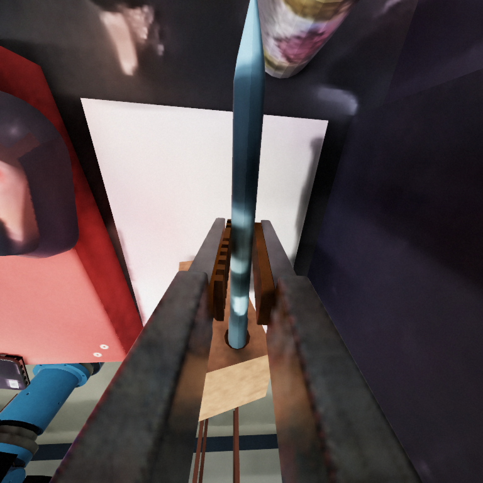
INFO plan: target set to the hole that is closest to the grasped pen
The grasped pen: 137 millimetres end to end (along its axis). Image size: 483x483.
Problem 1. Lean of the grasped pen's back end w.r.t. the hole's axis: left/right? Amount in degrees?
0°
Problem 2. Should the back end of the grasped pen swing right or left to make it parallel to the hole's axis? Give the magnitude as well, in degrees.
0°
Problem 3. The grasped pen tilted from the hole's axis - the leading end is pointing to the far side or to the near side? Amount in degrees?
1° to the near side
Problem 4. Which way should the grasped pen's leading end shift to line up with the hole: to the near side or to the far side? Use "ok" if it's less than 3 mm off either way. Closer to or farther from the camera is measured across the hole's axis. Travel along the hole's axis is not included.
far side
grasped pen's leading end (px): [237, 341]
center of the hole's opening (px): [237, 336]
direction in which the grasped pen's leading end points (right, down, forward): [-0.04, 0.91, 0.42]
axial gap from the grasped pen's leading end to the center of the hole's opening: 1.9 mm
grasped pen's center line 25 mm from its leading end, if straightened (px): [238, 311]
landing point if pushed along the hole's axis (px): [237, 343]
